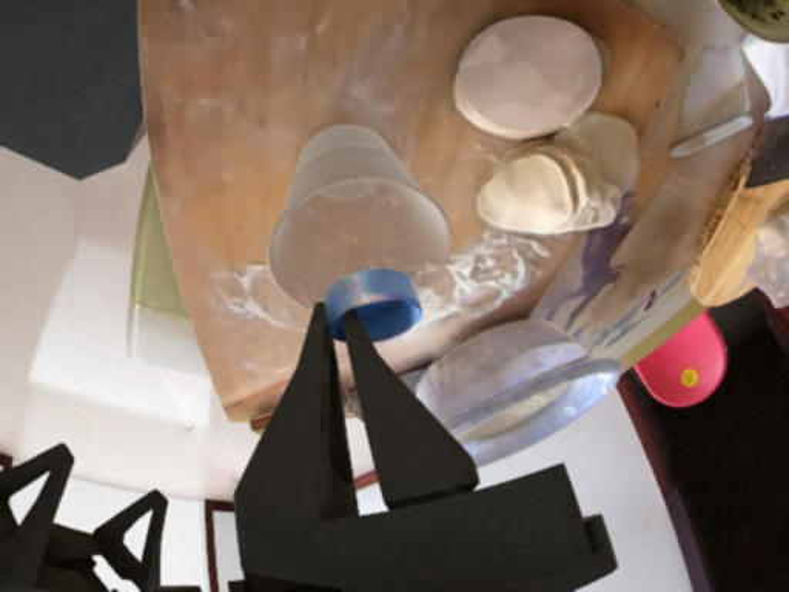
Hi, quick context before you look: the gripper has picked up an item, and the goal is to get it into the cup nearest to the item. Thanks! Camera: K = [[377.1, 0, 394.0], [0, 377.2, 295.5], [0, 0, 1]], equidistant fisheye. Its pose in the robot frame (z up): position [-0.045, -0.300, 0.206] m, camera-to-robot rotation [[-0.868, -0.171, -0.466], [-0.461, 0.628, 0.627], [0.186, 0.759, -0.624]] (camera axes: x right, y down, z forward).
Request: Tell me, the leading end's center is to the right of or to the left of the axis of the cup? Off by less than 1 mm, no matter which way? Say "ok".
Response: ok

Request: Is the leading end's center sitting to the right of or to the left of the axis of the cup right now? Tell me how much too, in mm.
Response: 0.4 mm right

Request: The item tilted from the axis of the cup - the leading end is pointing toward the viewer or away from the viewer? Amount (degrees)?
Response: 10.4° toward

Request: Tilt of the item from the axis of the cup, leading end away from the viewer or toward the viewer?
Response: toward

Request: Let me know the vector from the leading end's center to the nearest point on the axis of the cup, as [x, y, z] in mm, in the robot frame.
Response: [0.3, 0.3, 0.0]

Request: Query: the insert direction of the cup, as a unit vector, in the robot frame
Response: [0.00, 0.00, -1.00]
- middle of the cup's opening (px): (361, 259)
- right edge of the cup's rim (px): (451, 243)
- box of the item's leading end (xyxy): [323, 266, 414, 315]
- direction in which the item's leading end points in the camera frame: [-0.20, -0.86, 0.47]
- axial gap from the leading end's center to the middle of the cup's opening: 17.9 mm
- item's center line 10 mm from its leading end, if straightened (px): (373, 315)
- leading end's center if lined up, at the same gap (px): (368, 293)
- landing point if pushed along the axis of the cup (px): (362, 258)
